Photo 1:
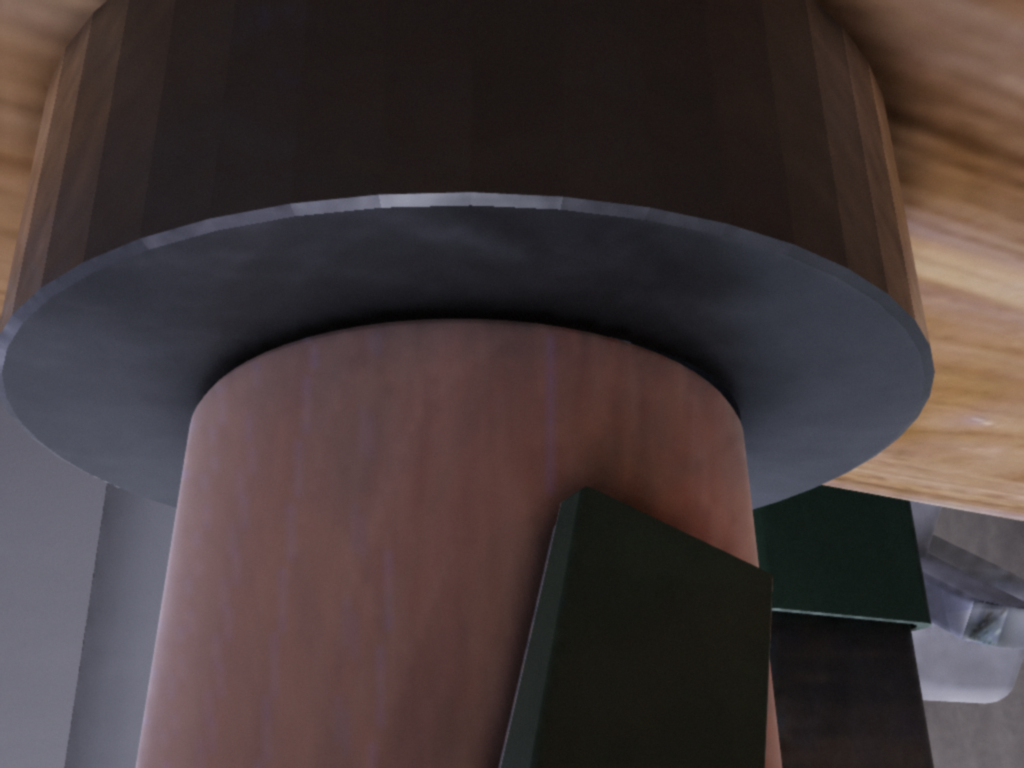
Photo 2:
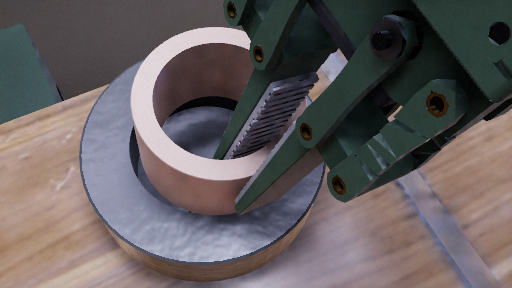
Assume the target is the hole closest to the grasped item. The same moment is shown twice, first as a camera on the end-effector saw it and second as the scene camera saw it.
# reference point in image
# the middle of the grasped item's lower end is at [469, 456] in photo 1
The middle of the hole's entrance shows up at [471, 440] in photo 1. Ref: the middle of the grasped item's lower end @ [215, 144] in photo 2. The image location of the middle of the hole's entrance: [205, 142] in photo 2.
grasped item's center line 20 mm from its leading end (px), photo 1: [466, 589]
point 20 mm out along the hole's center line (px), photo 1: [470, 568]
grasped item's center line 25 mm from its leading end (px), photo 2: [217, 123]
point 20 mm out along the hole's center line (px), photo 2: [203, 124]
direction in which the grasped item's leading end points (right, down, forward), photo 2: [-0.12, 0.42, 0.90]
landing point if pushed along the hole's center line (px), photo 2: [215, 148]
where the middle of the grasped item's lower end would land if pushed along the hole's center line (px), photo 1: [469, 424]

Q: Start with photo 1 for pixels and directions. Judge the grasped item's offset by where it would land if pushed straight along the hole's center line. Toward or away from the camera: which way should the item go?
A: Away from the camera

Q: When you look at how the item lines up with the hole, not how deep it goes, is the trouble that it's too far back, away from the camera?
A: No

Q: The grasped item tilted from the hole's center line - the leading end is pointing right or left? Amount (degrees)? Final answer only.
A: 1 degree right

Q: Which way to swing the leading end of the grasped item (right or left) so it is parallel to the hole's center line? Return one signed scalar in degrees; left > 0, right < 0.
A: +1

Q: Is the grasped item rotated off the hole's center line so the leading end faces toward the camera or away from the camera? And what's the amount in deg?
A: 4 degrees away

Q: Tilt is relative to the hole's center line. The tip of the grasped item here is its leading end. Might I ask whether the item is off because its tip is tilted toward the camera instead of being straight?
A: No

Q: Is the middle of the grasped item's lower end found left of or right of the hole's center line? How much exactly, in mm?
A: 0 mm

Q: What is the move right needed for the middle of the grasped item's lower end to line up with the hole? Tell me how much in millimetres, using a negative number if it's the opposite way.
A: 0

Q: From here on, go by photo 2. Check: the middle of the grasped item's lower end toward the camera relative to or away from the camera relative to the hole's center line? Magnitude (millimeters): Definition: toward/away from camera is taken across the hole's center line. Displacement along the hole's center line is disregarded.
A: 4 mm toward

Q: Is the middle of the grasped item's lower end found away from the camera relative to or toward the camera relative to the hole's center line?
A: toward

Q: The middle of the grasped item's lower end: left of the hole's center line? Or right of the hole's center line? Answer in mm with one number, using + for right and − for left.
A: +5

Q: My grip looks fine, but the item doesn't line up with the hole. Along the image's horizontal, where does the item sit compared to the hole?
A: To the right of it.

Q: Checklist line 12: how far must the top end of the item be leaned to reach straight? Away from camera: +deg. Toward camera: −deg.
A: 2°

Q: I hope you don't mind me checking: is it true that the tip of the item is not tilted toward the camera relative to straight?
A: Yes
